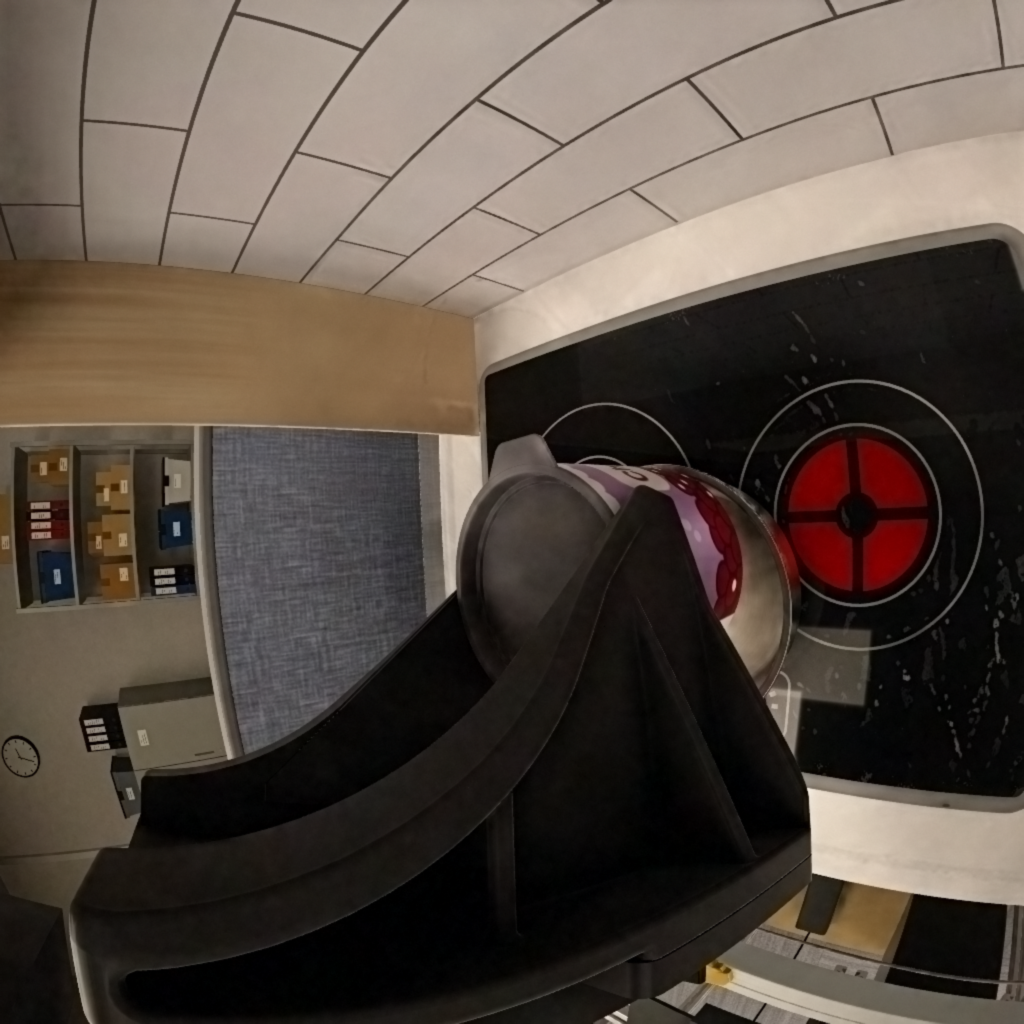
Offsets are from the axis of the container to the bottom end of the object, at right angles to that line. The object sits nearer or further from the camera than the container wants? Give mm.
Nearer, 9.5 mm.
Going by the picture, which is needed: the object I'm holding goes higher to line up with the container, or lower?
lower
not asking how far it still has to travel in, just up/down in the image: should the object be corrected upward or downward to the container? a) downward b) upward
a
